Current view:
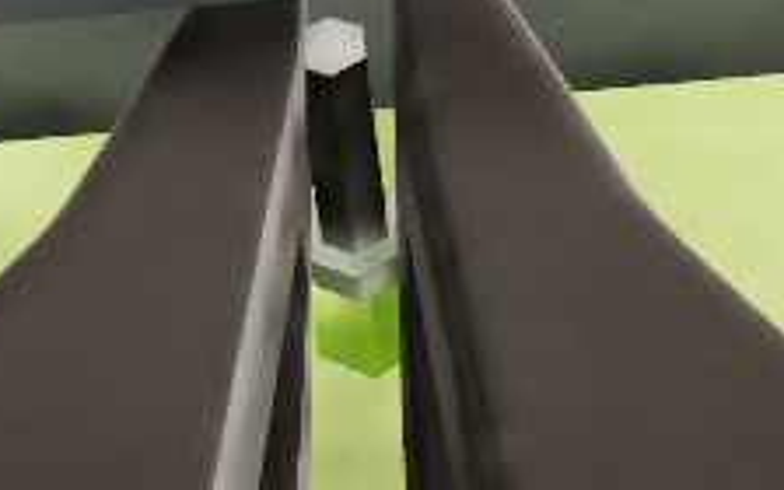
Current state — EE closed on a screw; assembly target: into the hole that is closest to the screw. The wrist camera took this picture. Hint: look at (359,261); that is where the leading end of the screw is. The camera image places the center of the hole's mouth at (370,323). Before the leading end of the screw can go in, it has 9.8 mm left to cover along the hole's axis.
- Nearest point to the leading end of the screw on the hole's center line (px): (358,214)
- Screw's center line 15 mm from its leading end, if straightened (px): (337,70)
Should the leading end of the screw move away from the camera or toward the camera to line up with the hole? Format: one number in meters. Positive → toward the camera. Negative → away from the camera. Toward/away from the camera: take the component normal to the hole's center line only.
-0.0030
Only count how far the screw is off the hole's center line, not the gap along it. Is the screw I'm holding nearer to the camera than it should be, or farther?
It's nearer than it should be.
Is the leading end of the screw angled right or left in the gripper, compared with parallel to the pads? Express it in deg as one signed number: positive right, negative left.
5
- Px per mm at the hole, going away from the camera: 15.1
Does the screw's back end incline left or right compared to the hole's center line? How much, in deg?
Left, 1 deg
